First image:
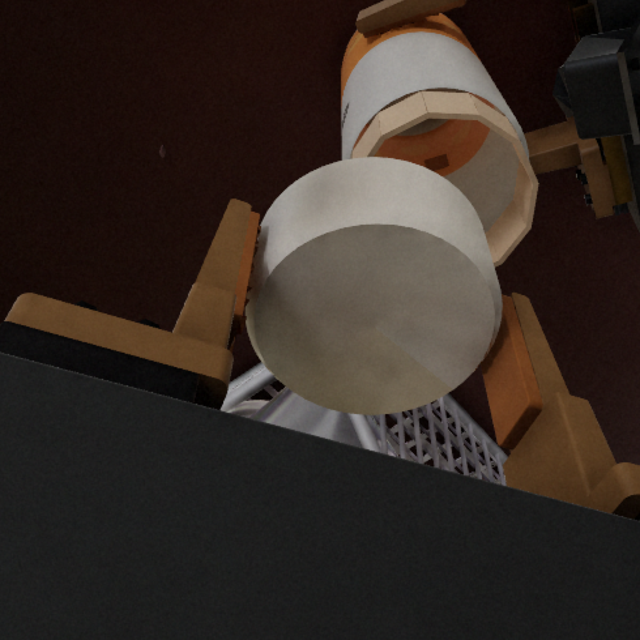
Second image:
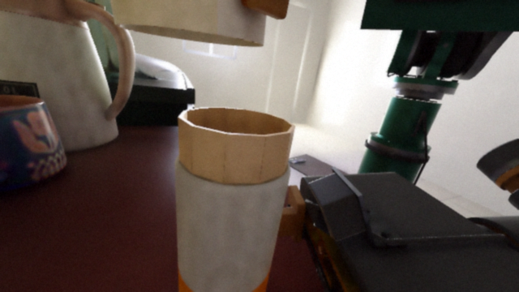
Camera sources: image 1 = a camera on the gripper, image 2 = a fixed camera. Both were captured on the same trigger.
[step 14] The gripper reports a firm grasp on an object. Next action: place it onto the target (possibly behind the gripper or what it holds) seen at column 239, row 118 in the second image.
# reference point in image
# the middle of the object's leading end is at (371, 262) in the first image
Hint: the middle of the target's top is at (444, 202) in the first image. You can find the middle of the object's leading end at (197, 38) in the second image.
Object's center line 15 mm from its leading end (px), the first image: (373, 303)
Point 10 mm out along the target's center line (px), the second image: (241, 94)
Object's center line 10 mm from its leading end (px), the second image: (196, 6)
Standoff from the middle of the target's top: 28.3 mm
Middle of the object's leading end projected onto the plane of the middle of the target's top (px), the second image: (197, 110)
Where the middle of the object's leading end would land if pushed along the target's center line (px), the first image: (367, 209)

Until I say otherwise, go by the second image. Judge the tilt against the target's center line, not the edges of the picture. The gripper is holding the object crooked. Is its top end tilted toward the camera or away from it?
toward

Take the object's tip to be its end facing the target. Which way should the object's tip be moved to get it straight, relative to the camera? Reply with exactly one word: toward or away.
toward

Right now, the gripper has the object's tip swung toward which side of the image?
Right

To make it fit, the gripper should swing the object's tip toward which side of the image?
Left

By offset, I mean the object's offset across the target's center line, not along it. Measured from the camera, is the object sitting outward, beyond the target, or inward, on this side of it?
Outward
